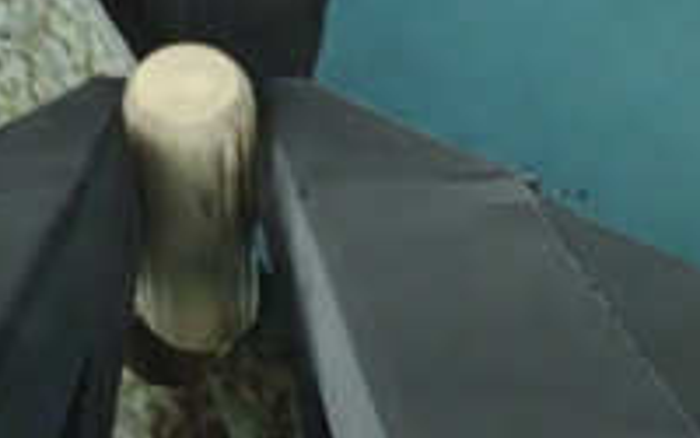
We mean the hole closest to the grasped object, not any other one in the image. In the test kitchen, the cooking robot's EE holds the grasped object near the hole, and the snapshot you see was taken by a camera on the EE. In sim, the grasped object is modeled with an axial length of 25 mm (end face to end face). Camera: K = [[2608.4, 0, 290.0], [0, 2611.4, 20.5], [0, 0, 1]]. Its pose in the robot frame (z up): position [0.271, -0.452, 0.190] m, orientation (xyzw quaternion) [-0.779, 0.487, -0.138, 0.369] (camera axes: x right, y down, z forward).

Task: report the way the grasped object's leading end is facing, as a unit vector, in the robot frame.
[0.00, 0.16, -0.99]
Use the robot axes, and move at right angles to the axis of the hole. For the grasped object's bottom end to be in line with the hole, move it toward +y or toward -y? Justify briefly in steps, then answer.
Move to the right ≈ -1.7 mm, along [0.68, -0.73, 0.00]
Move away from the viewer ≈ -0.1 mm, along [0.73, 0.68, 0.00]
y: -1.7 × -0.73 + -0.1 × 0.68 = 1.2 mm
=> +y
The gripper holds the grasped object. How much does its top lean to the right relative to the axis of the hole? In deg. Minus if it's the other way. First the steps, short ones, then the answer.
Leading end at (199, 315)
20 mm back along its center line: (190, 128)
If it were straight, that would be at (145, 111)
The difference has a component of 39.1 px to the right
At about 16.2 px/mm, that's 39.1 / 16.2 = 2.4 mm
Its top leans asin(2.4 / 20) = 7° that way, so its leading end points to the left
=> 7
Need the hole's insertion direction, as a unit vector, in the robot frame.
[0.00, 0.00, -1.00]
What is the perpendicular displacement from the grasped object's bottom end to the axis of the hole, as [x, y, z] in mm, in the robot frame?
[-1.3, 1.2, 0.0]
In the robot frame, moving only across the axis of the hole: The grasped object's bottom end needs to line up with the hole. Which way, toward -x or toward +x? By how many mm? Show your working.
Move to the right ≈ -1.7 mm, along [0.68, -0.73, 0.00]
Move away from the viewer ≈ -0.1 mm, along [0.73, 0.68, 0.00]
x: -1.7 × 0.68 + -0.1 × 0.73 = -1.2 mm
=> -x, 1.2 mm
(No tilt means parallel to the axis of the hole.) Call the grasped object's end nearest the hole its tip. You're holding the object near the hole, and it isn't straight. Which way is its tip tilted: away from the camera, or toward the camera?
away
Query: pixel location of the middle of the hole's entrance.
(179, 337)
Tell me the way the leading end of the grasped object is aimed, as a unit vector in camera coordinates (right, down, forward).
[0.00, 0.66, 0.75]
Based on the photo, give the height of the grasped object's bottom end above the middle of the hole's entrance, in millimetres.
1.4 mm
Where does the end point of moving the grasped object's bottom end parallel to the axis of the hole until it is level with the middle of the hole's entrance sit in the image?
(203, 328)
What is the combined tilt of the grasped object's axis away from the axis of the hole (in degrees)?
9°
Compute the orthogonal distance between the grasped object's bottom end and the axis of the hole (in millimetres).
1.7 mm
